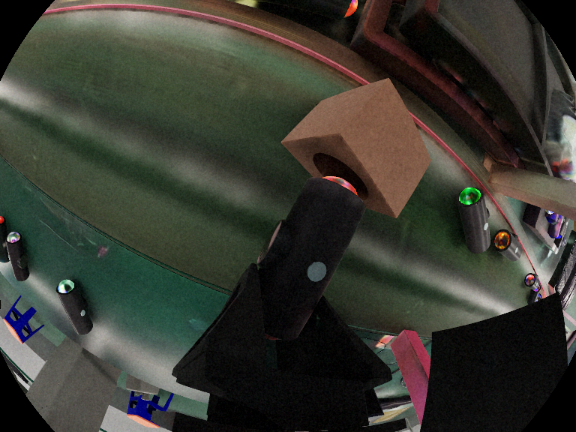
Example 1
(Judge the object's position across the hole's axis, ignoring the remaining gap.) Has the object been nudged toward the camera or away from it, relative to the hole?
Toward it

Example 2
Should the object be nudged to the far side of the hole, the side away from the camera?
Yes

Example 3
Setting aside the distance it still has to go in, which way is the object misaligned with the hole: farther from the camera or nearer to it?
Nearer

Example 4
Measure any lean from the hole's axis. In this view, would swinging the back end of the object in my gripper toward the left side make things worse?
No

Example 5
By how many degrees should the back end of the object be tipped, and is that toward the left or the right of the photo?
12°, toward the left.

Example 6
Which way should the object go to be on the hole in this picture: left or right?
left

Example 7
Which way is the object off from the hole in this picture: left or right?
right
